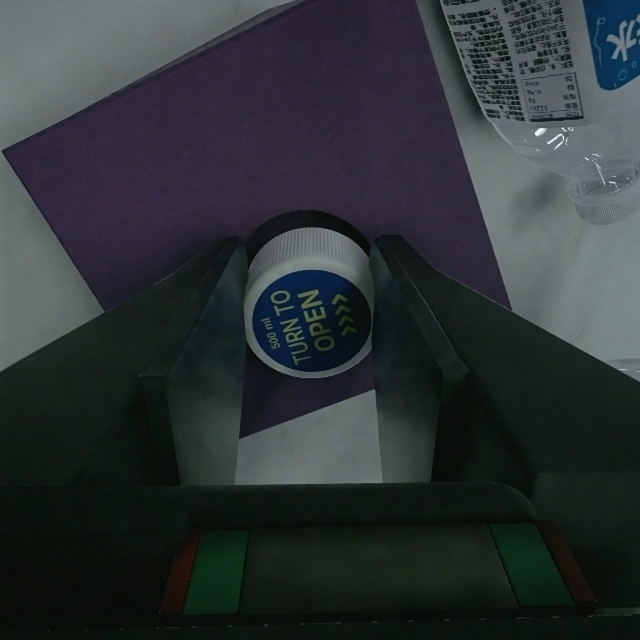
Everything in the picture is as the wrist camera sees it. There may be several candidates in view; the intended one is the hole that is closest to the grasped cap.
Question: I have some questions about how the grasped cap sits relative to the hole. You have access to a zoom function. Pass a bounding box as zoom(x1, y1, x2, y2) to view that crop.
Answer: zoom(140, 120, 460, 440)
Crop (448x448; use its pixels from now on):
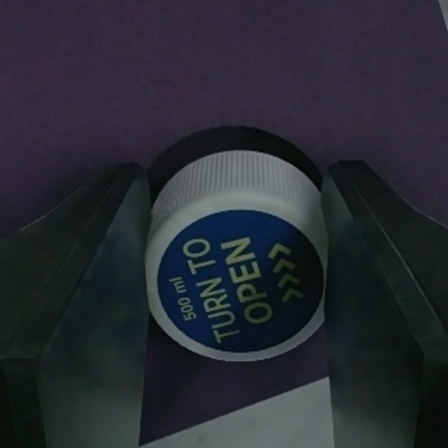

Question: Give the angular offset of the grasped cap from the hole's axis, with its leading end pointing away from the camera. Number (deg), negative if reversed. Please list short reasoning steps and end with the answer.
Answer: Leading end at (239, 235)
10 mm back along its center line: (240, 265)
If it were straight, that would be at (239, 259)
The difference has a component of 6.5 px further from the camera
At about 5.95 px/mm, that's 6.5 / 5.95 = 1.1 mm
Its rear end leans asin(1.1 / 10) = 6° that way, so its leading end points nearer to the camera
Answer: -6

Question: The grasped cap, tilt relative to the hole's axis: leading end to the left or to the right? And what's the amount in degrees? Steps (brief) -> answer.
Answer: Leading end at (239, 235)
10 mm back along its center line: (240, 265)
If it were straight, that would be at (239, 259)
The difference has a component of 0.8 px to the right
At about 6.46 px/mm, that's 0.8 / 6.46 = 0.1 mm
Its rear end leans asin(0.1 / 10) = 1° that way, so its leading end points to the left
Answer: left, 1 degree

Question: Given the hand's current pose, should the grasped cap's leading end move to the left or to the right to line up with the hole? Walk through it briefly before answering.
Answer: Leading end at (239, 235), hole at (233, 225)
Gap along the axis ≈ 4.1 mm
Pushed straight in, it lands at (240, 227)
Its miss has a component of 6.8 px to the right
Scale that way ≈ 5.86 px/mm
Offset = 6.8 / 5.86 = 1.2 mm
Answer: left
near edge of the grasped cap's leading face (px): (241, 149)
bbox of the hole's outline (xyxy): [132, 126, 333, 315]
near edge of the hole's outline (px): (234, 125)
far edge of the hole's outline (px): (231, 315)
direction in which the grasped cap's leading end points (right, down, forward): [-0.02, -0.51, 0.86]
